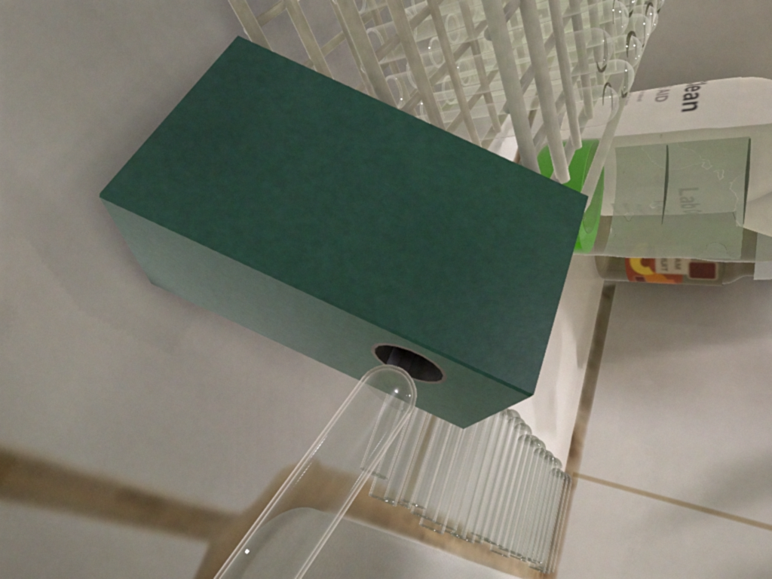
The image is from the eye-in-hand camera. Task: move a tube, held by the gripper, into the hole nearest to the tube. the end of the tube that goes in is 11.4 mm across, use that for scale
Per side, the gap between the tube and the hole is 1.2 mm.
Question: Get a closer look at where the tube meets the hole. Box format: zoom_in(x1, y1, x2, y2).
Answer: zoom_in(190, 279, 490, 579)
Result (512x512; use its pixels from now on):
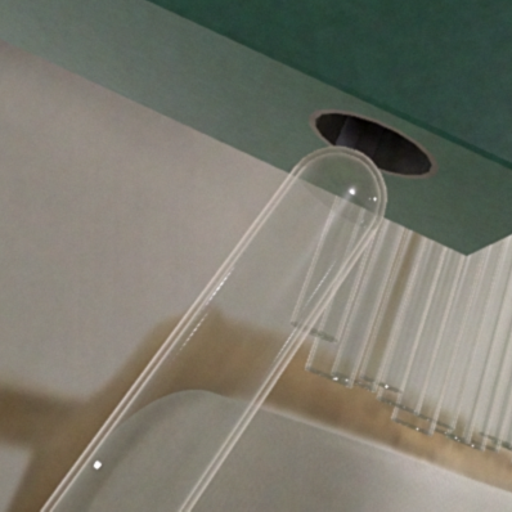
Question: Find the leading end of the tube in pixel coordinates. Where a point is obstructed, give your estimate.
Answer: (363, 157)
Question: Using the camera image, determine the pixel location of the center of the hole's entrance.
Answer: (372, 145)
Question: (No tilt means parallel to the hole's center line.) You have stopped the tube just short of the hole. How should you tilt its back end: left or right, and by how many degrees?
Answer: Right, 12°
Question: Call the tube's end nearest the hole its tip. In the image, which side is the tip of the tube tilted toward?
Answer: Right
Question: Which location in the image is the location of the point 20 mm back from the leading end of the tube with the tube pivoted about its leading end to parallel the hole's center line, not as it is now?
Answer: (293, 328)
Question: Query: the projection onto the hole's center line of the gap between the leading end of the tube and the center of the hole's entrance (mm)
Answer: 0.5
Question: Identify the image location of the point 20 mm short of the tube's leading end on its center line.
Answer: (258, 308)
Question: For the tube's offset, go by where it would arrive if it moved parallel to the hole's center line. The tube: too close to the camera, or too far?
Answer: Too far
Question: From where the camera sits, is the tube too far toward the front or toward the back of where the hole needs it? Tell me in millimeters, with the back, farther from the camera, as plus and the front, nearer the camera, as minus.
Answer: +3.5 mm
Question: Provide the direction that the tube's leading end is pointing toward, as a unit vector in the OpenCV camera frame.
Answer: [0.57, -0.72, 0.41]
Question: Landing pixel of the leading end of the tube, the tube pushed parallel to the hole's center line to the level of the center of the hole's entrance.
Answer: (365, 153)
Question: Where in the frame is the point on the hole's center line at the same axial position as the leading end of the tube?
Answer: (370, 149)
